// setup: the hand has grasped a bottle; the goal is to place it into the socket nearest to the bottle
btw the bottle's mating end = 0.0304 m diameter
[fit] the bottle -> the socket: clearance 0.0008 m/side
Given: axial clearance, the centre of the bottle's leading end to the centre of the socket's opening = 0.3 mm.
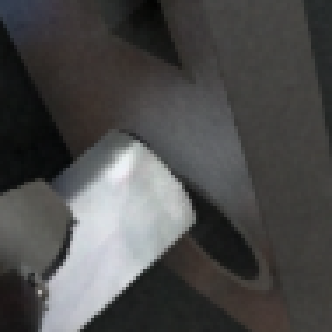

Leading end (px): x=156, y=171
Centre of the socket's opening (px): x=211, y=232
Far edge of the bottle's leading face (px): x=146, y=185
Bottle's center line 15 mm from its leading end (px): x=112, y=211
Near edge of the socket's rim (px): x=229, y=220
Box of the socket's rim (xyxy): [165, 182, 259, 280]
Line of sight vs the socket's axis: 72°
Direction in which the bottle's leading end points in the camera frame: [0.73, -0.64, 0.26]
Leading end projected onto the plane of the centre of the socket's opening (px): x=157, y=171
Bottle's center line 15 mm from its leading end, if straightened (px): x=112, y=211
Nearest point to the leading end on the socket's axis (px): x=210, y=233
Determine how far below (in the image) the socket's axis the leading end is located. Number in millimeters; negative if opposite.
-20.2
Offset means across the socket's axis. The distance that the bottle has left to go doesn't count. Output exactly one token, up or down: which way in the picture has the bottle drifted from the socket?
up
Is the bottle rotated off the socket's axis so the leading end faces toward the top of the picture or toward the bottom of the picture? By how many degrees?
0°
